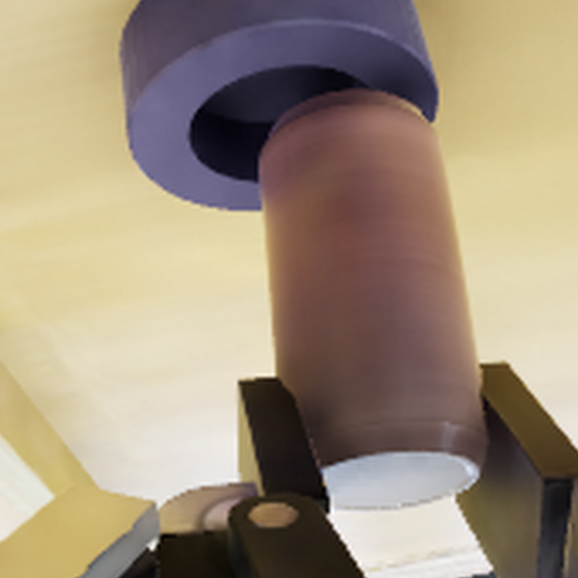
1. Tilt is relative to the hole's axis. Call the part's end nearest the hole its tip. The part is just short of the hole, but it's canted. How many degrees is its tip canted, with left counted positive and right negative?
-4°

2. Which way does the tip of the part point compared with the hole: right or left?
Right

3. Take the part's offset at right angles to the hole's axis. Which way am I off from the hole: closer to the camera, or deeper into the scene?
Deeper into the scene.

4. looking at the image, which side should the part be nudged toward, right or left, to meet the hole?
left

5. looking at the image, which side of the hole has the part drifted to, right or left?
right
